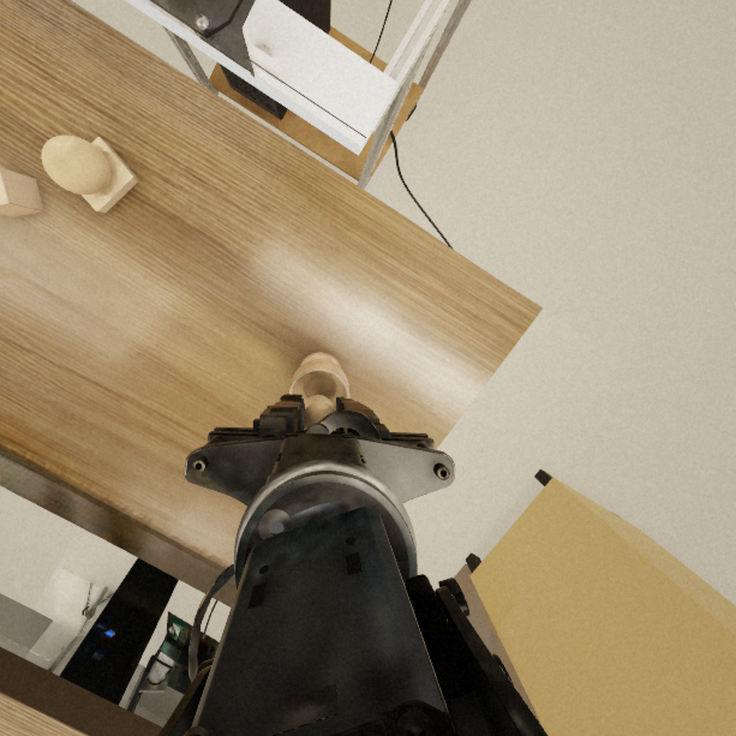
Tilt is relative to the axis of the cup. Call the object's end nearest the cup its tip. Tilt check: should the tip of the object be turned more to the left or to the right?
right
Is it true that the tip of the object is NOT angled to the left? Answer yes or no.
no
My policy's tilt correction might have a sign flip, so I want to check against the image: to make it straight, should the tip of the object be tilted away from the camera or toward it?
The tip should be tilted toward the camera.
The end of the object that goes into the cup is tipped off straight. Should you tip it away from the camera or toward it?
toward
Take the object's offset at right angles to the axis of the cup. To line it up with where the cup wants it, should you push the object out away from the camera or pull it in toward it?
Pull in
